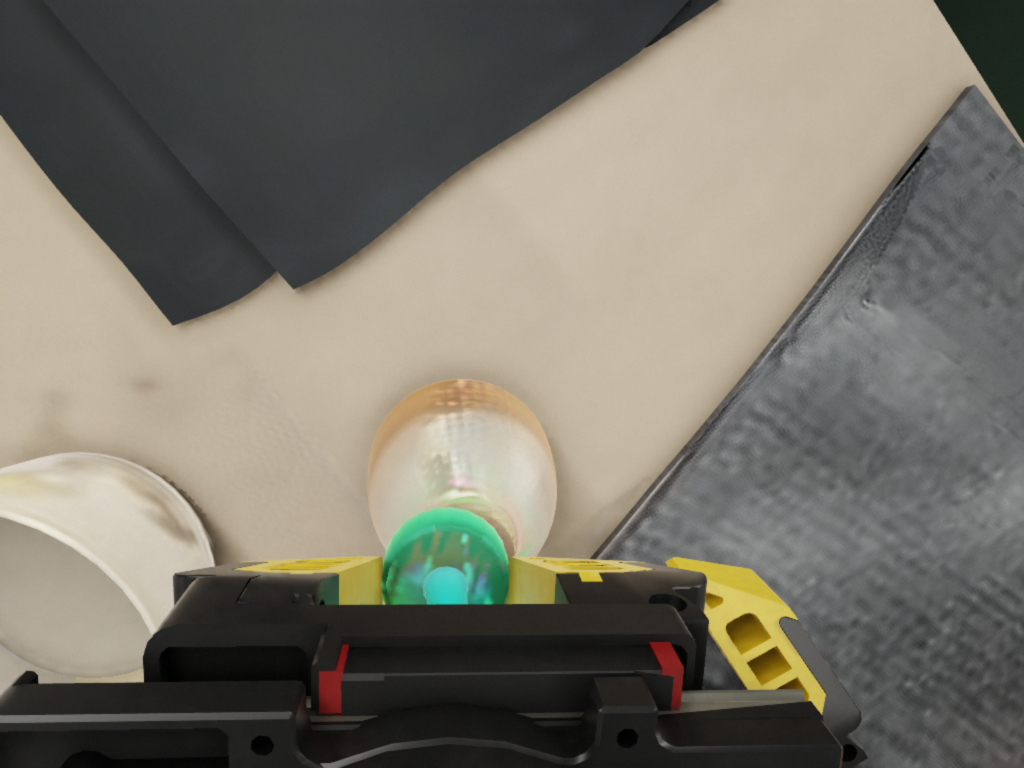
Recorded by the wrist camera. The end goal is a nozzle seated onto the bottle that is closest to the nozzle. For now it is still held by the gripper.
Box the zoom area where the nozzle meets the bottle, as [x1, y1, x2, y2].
[350, 440, 590, 680]
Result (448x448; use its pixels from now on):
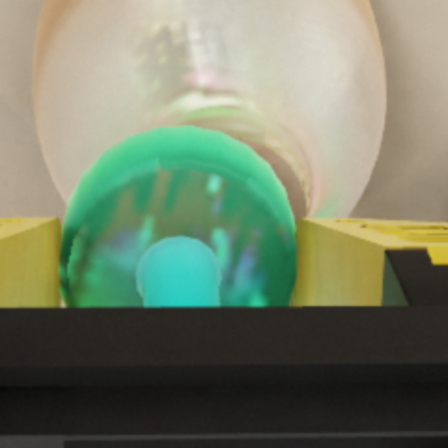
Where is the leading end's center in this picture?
(178, 233)
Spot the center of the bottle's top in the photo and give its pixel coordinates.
(225, 215)
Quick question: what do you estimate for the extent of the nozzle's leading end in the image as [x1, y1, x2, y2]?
[61, 123, 293, 340]
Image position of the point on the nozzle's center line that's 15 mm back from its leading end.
(178, 283)
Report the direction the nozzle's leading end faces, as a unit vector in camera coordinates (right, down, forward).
[-0.09, -0.19, 0.98]
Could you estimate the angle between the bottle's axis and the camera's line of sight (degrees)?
24°
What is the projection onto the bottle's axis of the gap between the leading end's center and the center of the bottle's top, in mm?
10.7 mm
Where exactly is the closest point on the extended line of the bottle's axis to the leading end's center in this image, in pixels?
(229, 247)
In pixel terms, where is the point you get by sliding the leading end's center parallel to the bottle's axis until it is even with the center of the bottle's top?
(177, 202)
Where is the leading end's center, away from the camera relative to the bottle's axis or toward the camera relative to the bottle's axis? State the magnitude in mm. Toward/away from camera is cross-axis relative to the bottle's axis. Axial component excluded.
Toward, 2.9 mm
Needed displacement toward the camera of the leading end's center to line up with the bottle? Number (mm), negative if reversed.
-2.9
